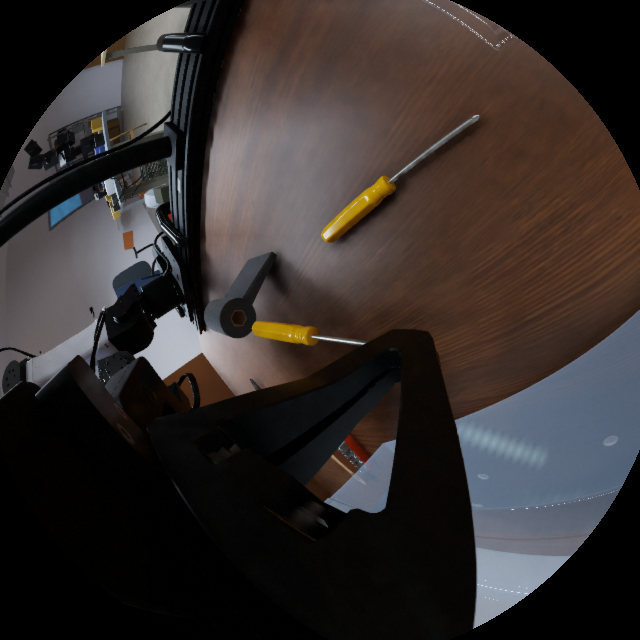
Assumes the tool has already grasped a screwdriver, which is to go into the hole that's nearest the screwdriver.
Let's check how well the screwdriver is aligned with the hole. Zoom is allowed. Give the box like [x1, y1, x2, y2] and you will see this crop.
[180, 260, 280, 360]
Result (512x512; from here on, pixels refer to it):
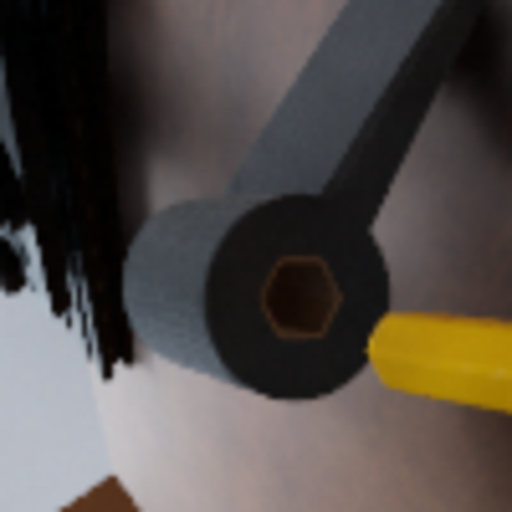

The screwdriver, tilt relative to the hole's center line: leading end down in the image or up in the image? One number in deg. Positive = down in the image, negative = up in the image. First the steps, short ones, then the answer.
Leading end at x=395, y=348
20 mm back along its center line: x=483, y=362
If it were straight, that would be at x=480, y=365
The difference has a component of 3.9 px up in the image
At about 9.26 px/mm, that's 3.9 / 9.26 = 0.4 mm
Its tail end leans asin(0.4 / 20) = 1° that way, so its leading end points down in the image
Answer: 1

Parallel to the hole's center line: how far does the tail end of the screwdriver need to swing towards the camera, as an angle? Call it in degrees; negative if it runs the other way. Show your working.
If it were straight, the screwdriver would be seen about 28° from end-on
It's seen about 29° from end-on
Its tail end leans 29 - 28 = 1° away from the camera, so its leading end points towards the camera
Answer: 1

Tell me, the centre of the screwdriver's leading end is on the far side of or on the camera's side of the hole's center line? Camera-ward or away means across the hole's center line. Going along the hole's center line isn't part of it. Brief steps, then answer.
Leading end at x=395, y=348, hole at x=300, y=298
Gap along the axis ≈ 26.5 mm
Pushed straight in, it lands at x=309, y=331
Its miss has a component of 14.5 px away from the camera
Scale that way ≈ 6.47 px/mm
Offset = 14.5 / 6.47 = 2.2 mm
Answer: far side
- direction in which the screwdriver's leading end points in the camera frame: [-0.69, -0.04, 0.73]
